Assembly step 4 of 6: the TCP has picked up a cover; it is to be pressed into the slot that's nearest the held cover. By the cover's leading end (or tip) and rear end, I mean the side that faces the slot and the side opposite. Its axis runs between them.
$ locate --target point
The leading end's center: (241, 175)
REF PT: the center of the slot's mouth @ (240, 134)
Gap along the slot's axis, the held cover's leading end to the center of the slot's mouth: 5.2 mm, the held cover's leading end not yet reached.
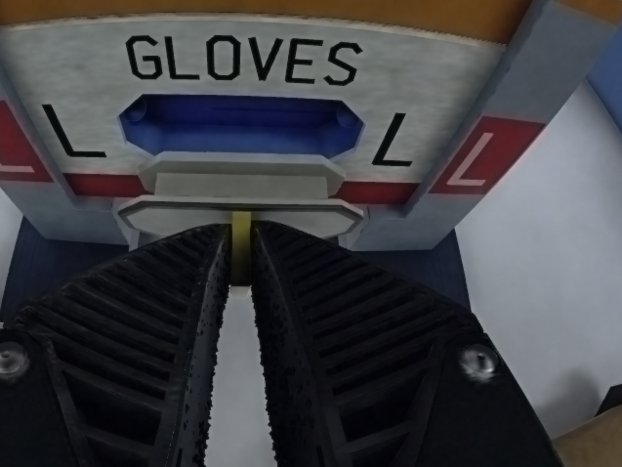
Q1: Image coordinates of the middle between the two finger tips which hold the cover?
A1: (240, 244)

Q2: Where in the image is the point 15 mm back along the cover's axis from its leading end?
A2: (240, 234)

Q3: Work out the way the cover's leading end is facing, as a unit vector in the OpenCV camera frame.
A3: [0.01, -0.91, 0.42]

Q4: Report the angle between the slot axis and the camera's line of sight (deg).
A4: 51

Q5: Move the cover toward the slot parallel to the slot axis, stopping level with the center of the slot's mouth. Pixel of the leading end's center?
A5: (241, 158)

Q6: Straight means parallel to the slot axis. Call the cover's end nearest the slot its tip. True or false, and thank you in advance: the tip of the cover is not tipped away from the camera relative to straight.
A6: True

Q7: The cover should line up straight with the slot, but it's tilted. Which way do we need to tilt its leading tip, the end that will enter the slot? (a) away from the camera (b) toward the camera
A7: a

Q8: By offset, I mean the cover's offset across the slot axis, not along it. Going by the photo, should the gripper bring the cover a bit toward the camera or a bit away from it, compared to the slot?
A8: A bit toward the camera, 9.9 mm.

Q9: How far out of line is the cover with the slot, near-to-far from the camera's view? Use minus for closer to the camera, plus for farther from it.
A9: +9.9 mm
